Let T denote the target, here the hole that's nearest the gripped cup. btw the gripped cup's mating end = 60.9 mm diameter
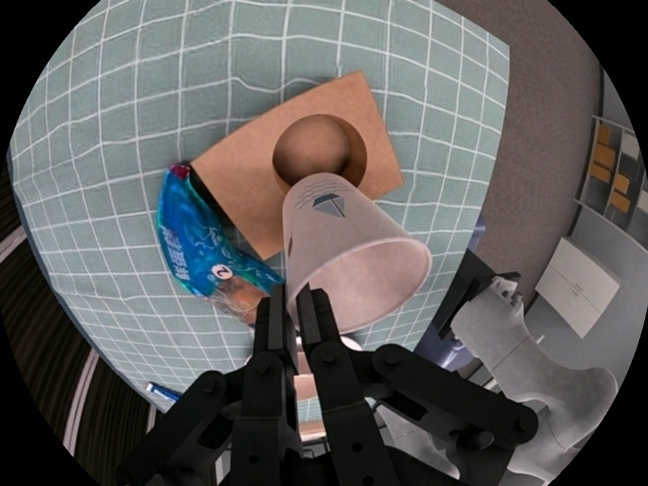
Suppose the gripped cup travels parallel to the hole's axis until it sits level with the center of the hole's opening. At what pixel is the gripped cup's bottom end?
(317,202)
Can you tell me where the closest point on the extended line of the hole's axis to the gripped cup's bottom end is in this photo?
(323,164)
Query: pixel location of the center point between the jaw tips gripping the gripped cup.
(294,306)
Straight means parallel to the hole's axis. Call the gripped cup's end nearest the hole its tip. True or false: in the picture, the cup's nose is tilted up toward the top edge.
True
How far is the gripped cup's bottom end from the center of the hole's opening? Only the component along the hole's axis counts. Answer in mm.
6.5 mm
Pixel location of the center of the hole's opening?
(321,162)
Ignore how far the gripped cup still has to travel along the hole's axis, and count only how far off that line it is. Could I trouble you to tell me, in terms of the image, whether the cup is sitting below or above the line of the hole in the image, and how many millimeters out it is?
Below, 28.8 mm
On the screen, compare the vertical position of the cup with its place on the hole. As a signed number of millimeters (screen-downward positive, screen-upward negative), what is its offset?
+28.8 mm
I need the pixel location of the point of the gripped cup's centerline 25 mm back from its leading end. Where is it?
(330,227)
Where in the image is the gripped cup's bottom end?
(319,205)
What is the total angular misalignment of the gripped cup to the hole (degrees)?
12
